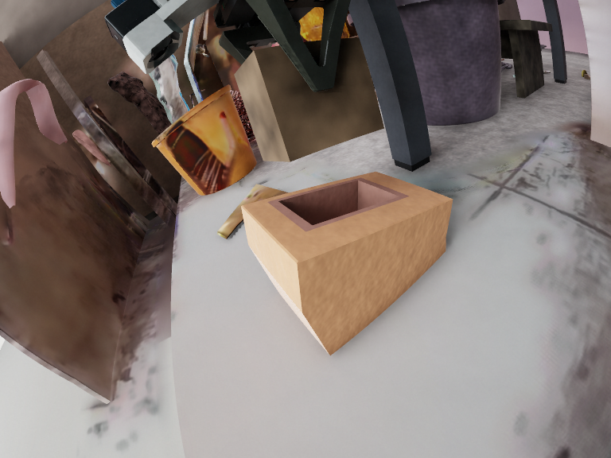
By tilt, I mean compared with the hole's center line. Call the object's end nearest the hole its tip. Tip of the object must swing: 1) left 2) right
1

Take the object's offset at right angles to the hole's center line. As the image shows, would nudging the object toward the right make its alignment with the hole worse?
No

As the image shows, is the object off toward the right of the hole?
No

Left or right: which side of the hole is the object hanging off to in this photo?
left

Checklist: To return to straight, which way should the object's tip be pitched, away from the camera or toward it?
The tip should be pitched 2° away from the camera.

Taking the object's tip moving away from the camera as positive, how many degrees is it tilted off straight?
-2°

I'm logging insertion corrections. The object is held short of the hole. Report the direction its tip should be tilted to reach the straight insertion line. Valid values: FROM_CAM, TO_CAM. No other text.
FROM_CAM

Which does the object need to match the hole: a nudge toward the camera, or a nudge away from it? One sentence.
It needs a nudge toward the camera.

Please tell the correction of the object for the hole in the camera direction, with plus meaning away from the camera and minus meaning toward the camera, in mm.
-6.2 mm
